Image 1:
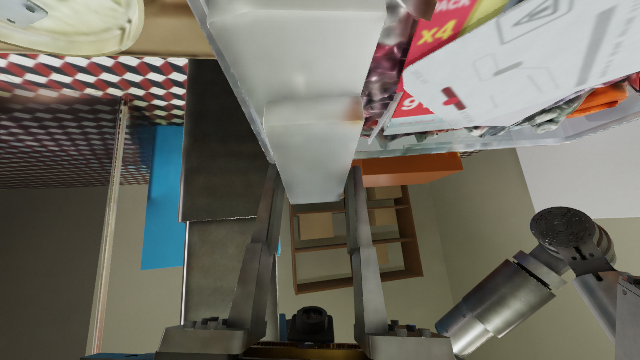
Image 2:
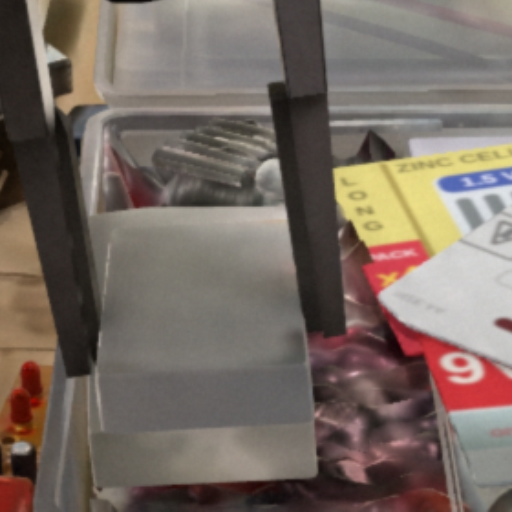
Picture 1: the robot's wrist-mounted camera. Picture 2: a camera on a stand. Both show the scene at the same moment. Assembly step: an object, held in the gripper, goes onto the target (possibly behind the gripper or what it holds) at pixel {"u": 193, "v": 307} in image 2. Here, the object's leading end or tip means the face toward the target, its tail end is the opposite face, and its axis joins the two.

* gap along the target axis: 9.7 mm
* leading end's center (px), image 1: [314, 158]
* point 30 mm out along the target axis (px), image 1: [312, 184]
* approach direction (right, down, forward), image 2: [0.03, 0.89, 0.46]
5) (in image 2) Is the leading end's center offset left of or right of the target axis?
right
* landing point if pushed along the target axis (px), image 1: [313, 141]
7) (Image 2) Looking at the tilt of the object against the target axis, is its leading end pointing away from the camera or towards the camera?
towards
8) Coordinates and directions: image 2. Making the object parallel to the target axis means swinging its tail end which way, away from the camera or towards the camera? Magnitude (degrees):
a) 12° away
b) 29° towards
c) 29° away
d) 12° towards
d
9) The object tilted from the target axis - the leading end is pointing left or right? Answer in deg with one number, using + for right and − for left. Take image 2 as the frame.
1
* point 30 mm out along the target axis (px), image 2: [187, 167]
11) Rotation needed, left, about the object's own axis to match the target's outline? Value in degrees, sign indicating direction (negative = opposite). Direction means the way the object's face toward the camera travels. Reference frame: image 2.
-1
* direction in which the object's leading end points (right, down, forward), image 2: [0.05, 0.96, 0.26]
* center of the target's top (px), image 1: [306, 112]
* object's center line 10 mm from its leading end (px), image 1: [315, 175]
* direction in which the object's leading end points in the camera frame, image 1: [-0.07, -0.91, 0.42]
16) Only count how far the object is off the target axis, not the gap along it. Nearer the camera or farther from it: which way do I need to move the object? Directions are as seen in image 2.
Farther from it.
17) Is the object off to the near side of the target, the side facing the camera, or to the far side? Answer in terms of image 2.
near
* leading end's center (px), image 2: [207, 344]
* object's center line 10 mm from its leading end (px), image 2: [204, 291]
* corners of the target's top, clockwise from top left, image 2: [84, 208], [290, 199], [318, 422], [81, 434]
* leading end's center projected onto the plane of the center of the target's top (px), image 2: [209, 391]
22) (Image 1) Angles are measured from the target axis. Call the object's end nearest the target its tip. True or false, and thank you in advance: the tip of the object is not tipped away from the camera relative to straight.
False
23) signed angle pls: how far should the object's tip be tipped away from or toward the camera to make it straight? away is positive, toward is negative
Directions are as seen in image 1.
-12°
